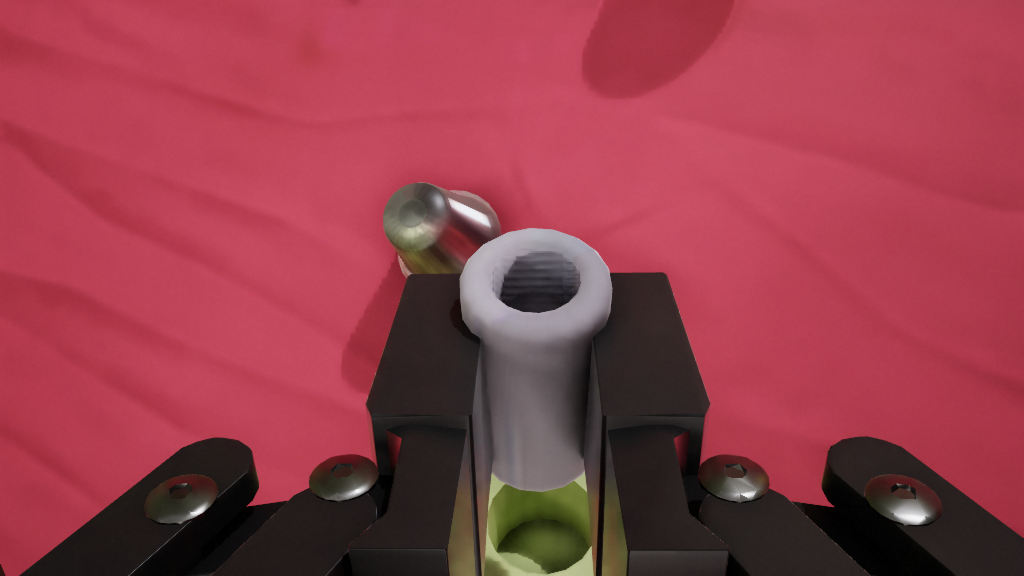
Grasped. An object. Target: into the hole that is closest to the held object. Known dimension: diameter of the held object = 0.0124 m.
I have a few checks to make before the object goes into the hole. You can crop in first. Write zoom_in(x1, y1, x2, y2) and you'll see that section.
zoom_in(300, 116, 760, 576)
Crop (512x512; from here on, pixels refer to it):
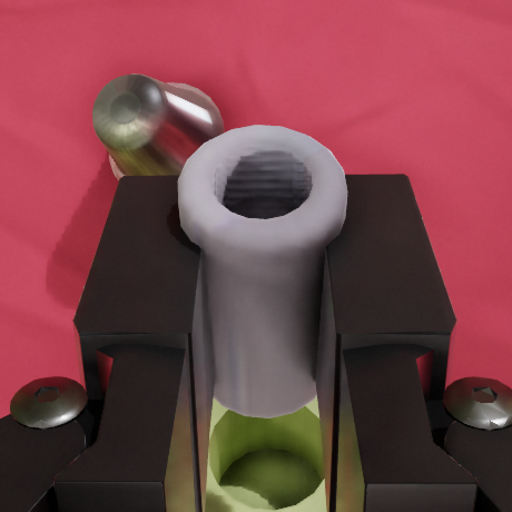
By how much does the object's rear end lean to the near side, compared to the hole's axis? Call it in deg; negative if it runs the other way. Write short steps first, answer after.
Leading end at (263, 360)
20 mm back along its center line: (262, 221)
If it were straight, that would be at (258, 224)
The difference has a component of 2.4 px to the far side
At about 10.35 px/mm, that's 2.4 / 10.35 = 0.2 mm
Its rear end leans asin(0.2 / 20) = 1° that way, so its leading end points to the near side
Final answer: -1
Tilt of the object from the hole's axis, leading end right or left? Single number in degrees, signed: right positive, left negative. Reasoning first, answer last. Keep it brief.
Leading end at (263, 360)
20 mm back along its center line: (262, 221)
If it were straight, that would be at (258, 224)
The difference has a component of 3.7 px right
At about 13.23 px/mm, that's 3.7 / 13.23 = 0.3 mm
Its rear end leans asin(0.3 / 20) = 1° that way, so its leading end points left
Final answer: -1
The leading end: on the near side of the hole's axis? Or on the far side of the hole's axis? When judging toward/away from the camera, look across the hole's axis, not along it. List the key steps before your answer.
Leading end at (263, 360), hole at (269, 450)
Gap along the axis ≈ 22.0 mm
Pushed straight in, it lands at (267, 465)
Its miss has a component of 15.4 px to the near side
Scale that way ≈ 8.62 px/mm
Offset = 15.4 / 8.62 = 1.8 mm
Final answer: near side
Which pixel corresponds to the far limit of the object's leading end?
(262, 304)
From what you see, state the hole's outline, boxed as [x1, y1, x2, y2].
[208, 395, 330, 509]
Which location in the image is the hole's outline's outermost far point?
(267, 394)
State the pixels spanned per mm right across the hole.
9.1
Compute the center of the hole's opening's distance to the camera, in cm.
11.1 cm
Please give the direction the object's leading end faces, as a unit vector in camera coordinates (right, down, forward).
[0.03, 0.66, 0.75]
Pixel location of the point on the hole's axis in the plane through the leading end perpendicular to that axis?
(265, 343)
